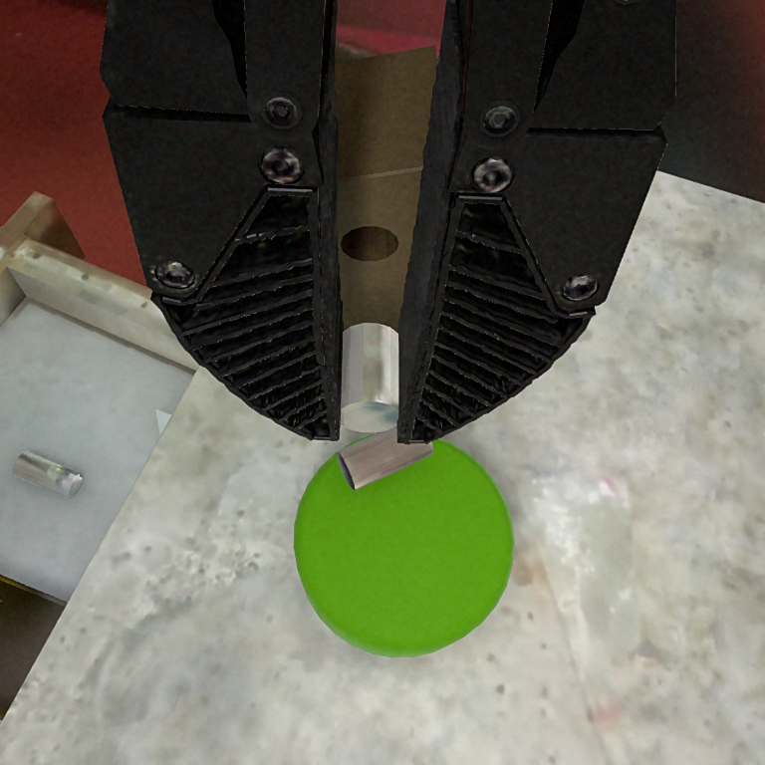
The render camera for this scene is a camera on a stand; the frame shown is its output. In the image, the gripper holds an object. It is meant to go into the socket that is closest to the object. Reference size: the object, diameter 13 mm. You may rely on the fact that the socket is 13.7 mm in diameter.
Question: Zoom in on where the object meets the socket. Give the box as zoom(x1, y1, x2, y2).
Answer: zoom(160, 180, 540, 560)
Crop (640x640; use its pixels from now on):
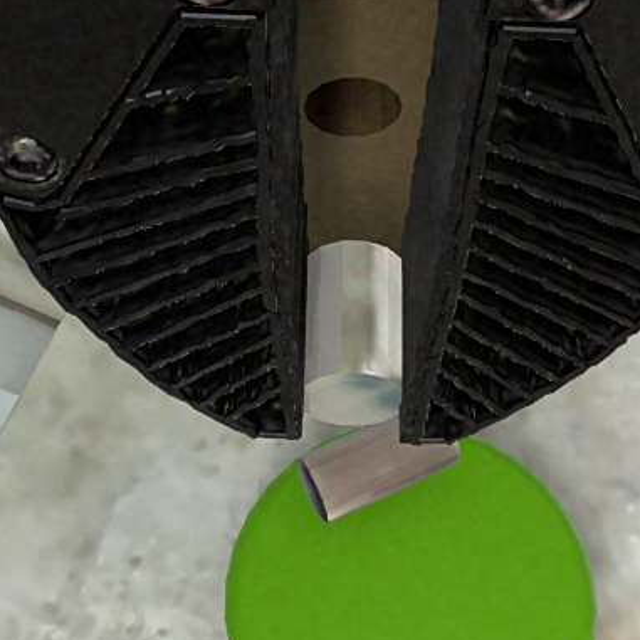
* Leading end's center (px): (353, 268)
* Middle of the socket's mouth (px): (352, 108)
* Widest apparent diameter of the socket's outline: 99 px
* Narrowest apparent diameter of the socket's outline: 59 px
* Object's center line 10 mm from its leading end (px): (352, 336)
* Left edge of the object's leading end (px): (301, 268)
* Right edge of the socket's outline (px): (402, 107)
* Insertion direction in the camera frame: [-0.03, -0.91, 0.42]
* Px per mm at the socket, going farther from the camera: 4.4
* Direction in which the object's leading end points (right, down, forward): [0.00, -0.85, 0.53]
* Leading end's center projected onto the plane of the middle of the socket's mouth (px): (348, 97)
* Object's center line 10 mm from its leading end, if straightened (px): (354, 340)
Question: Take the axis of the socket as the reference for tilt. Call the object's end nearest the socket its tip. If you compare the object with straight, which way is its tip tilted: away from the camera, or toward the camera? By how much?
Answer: Away from the camera, 7 degrees
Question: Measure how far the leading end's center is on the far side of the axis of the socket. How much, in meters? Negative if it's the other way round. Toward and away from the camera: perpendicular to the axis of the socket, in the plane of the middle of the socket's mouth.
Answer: -0.0025
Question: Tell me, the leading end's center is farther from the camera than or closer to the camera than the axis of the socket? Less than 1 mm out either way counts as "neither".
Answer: Closer
